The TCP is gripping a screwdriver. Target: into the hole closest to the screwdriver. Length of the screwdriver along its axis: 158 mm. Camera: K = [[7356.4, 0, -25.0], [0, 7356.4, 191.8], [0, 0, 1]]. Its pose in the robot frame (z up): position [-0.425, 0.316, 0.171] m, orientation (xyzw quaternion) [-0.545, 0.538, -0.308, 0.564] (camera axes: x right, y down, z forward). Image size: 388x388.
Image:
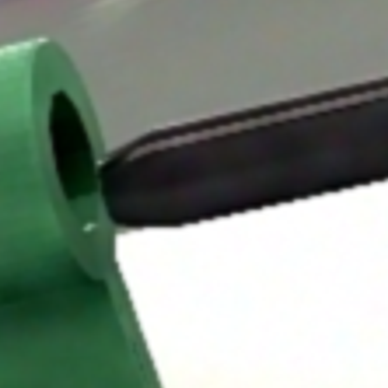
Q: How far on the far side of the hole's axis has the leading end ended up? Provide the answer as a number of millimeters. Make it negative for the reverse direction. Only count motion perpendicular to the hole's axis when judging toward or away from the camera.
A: -2

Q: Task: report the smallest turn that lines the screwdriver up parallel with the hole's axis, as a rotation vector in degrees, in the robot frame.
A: [0, 0, 0]

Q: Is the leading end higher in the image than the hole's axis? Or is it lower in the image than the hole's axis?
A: Lower

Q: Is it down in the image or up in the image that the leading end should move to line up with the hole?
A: Up

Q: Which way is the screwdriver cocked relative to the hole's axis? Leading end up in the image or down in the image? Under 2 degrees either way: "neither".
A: neither

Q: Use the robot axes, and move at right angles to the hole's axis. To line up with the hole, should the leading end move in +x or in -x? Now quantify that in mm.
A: 2 mm +x

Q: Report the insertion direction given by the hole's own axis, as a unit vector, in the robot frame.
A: [0.00, 1.00, 0.00]

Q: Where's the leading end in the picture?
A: (111, 190)

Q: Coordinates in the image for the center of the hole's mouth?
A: (74, 160)

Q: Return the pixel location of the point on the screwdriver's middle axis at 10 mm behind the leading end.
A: (228, 163)

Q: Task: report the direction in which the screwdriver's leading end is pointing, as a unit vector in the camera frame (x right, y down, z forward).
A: [-0.93, 0.21, 0.29]

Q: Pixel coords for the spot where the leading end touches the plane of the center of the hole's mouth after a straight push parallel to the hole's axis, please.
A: (78, 197)
